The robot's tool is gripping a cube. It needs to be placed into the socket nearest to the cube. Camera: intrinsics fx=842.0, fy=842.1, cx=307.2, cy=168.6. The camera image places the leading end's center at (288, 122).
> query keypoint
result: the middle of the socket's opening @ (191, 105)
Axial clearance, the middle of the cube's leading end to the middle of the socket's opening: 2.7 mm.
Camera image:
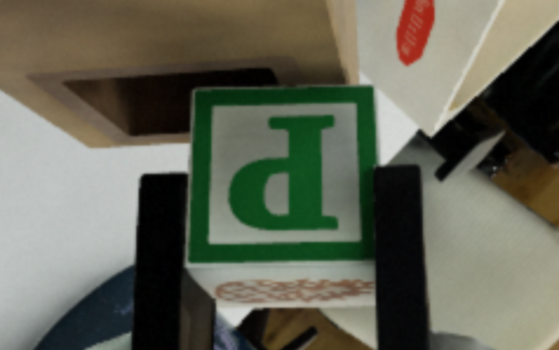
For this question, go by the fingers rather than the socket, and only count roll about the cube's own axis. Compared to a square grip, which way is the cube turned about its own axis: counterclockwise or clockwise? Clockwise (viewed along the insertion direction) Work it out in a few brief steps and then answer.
Across its leading end, its midline runs from (204, 124) to (373, 120)
Square in the fingers, that would run from (205, 128) to (373, 117)
So it's rolled about 6° clockwise
Answer: clockwise

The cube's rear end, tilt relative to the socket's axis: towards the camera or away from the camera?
towards

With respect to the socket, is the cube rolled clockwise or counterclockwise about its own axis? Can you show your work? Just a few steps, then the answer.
Across its leading end, its midline runs from (204, 124) to (373, 120)
Matched to the socket, that would run from (205, 127) to (373, 117)
So it's rolled about 6° clockwise
Answer: clockwise
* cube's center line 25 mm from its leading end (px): (289, 262)
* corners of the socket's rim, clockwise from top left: (59, 81), (270, 66), (300, 126), (129, 136)
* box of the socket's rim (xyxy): [59, 66, 300, 136]
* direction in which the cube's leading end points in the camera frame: [-0.01, -0.93, 0.37]
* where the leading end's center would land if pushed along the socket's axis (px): (288, 107)
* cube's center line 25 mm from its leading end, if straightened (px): (292, 266)
